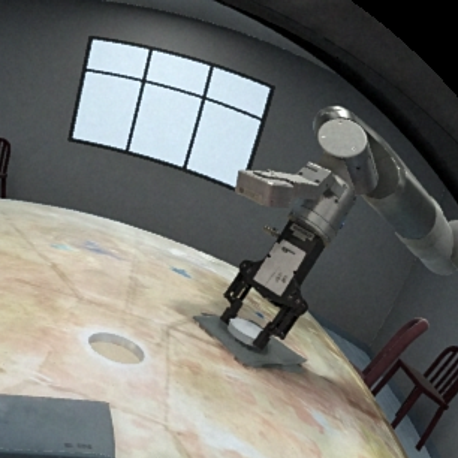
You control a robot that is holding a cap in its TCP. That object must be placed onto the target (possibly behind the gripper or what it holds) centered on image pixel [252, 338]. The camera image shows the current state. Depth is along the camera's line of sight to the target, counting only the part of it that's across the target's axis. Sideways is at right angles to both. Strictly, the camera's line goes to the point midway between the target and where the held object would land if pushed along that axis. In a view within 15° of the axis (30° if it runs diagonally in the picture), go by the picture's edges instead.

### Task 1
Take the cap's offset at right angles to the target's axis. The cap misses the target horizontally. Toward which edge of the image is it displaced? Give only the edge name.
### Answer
left
